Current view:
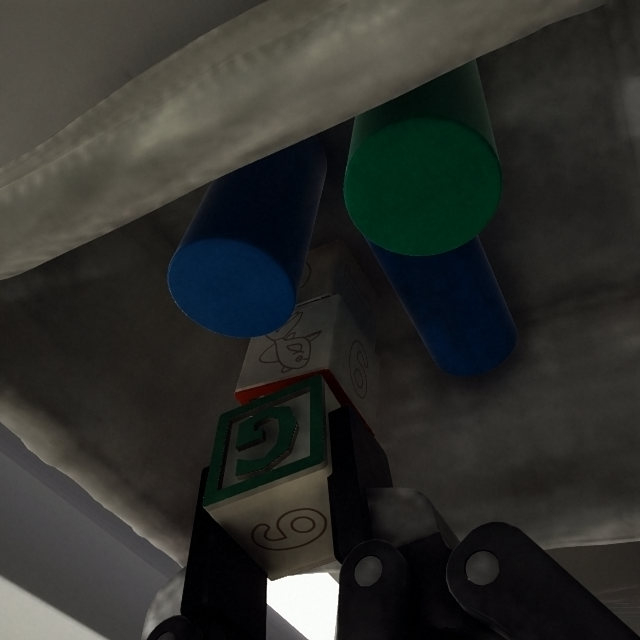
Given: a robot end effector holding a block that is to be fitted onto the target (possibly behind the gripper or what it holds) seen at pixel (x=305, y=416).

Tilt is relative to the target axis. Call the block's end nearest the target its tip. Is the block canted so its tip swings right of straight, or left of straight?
Left

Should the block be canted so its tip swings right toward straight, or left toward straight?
Right

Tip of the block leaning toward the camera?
No

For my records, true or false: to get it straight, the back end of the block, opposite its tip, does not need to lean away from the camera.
False

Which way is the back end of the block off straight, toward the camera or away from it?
Toward the camera, by 12°.

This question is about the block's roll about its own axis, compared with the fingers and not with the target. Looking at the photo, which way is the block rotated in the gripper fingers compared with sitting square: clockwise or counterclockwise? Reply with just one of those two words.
clockwise

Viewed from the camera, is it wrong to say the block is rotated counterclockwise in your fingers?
Yes

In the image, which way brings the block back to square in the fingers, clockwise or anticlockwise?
anticlockwise

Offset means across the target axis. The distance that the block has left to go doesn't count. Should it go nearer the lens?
No

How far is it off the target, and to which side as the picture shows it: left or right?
1.5 mm to the left

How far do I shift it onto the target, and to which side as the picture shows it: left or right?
1.5 mm to the right

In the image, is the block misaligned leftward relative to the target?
Yes
